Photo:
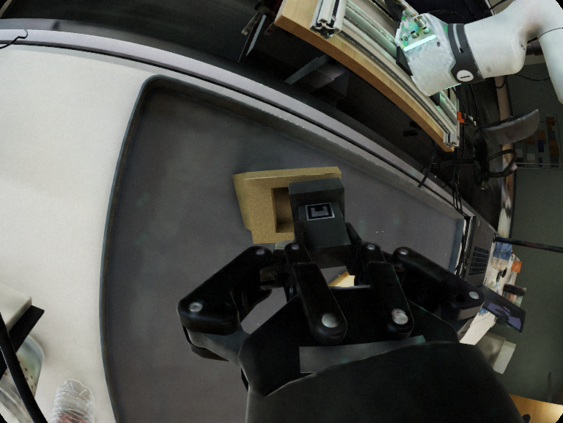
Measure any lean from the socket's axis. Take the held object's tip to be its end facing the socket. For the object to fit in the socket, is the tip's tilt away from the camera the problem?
No

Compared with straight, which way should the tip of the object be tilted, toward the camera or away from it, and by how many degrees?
Away from the camera, 8°

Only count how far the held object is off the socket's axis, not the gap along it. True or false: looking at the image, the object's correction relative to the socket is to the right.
False

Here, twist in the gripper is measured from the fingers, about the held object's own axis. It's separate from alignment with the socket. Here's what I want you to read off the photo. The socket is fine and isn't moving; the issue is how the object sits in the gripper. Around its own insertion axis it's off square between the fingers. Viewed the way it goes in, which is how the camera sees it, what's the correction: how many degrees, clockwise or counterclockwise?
10 degrees clockwise

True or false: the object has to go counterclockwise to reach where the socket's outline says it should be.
False.

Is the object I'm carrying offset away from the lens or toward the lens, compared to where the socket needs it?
It's offset toward the lens.
